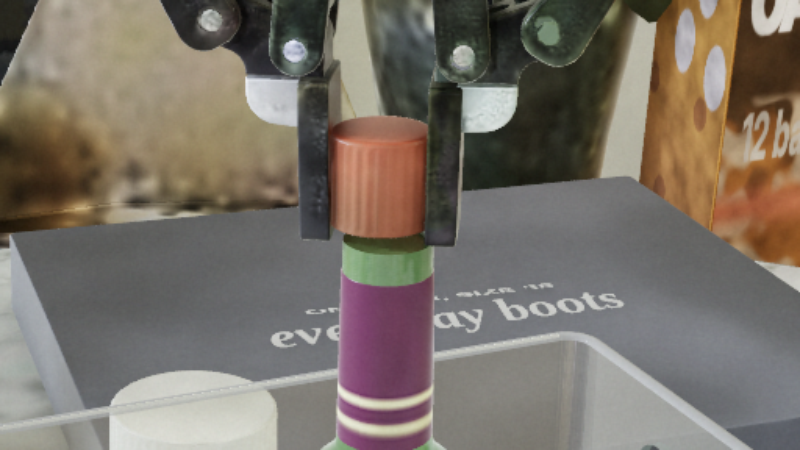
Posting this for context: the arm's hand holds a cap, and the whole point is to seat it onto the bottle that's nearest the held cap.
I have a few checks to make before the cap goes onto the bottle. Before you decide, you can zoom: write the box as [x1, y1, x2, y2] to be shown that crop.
[300, 90, 500, 290]
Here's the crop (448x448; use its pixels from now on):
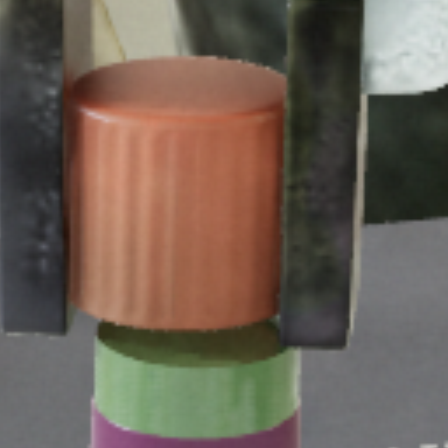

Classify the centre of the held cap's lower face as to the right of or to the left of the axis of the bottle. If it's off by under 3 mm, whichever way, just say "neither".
neither

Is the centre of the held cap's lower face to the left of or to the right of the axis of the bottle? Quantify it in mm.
left, 1.8 mm

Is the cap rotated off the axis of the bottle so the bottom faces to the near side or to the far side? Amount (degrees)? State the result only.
0°

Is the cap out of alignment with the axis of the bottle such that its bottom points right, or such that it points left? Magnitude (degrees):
0°

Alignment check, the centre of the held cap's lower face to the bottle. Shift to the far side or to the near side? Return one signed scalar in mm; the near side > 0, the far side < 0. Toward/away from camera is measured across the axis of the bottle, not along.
3.8

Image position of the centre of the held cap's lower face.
(181, 292)

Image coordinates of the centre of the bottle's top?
(198, 330)

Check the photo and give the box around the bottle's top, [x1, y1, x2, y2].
[96, 295, 299, 367]

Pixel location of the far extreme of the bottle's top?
(198, 295)

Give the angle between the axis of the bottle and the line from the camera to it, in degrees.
70°

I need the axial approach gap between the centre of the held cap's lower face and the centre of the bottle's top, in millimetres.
2.8 mm

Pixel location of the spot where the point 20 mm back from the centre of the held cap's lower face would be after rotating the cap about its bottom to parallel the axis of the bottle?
(184, 103)

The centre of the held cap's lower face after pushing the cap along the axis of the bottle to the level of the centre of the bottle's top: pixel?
(180, 317)

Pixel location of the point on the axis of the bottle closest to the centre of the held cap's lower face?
(198, 305)
